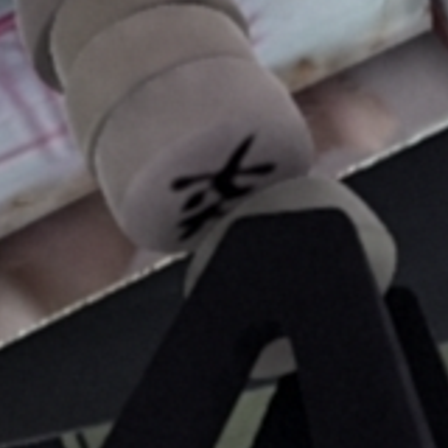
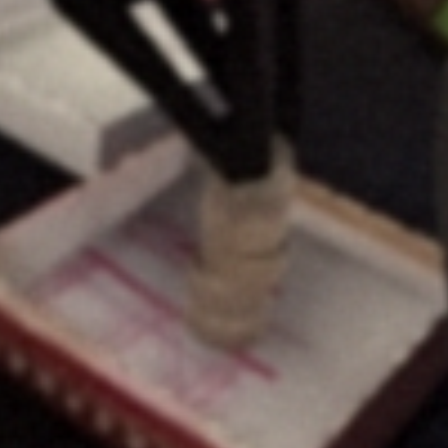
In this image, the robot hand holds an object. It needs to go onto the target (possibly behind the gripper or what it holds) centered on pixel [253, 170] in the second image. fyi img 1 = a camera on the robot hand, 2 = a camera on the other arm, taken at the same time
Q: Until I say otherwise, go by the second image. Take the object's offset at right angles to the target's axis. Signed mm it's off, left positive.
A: 3.3 mm
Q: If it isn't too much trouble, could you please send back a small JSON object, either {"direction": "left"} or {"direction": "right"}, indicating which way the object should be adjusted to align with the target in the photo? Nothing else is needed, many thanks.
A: {"direction": "right"}
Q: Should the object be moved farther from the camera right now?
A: Yes
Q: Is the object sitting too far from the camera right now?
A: No
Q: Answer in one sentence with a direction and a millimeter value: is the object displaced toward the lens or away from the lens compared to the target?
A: It is displaced 10.7 mm toward the lens.
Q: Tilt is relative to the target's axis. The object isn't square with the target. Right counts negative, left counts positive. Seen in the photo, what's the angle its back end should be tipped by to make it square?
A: 11°
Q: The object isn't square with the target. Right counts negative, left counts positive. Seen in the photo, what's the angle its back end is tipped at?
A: -11°
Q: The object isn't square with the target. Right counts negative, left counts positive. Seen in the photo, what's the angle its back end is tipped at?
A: -11°
